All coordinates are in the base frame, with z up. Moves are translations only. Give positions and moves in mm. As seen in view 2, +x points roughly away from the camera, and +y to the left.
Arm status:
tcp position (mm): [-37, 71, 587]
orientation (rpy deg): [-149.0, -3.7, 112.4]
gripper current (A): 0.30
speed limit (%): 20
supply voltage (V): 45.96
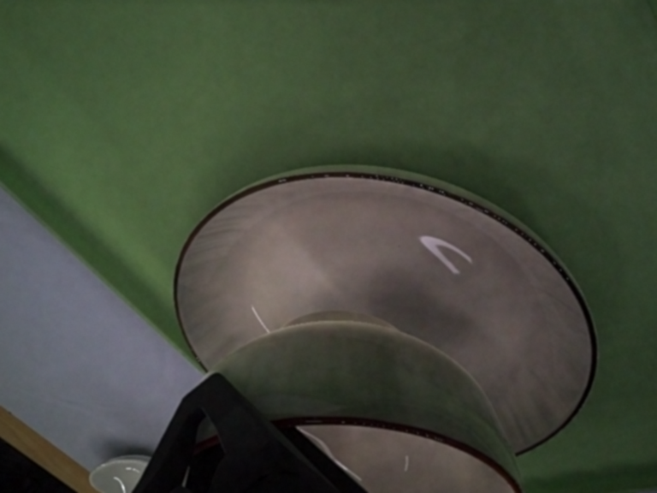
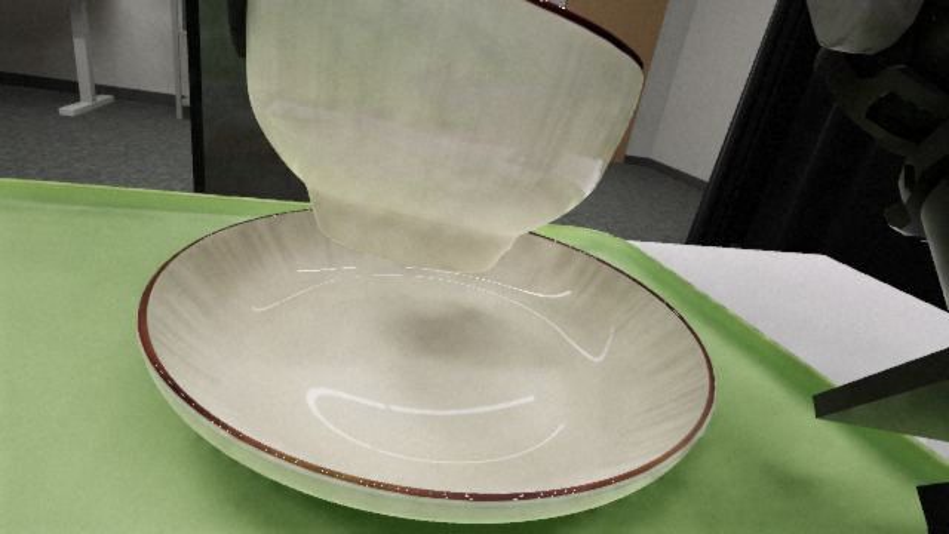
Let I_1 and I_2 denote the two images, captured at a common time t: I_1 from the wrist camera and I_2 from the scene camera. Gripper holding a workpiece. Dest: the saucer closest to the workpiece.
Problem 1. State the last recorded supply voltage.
45.96 V
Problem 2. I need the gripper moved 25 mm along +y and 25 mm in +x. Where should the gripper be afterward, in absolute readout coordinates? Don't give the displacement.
[-12, 96, 587]
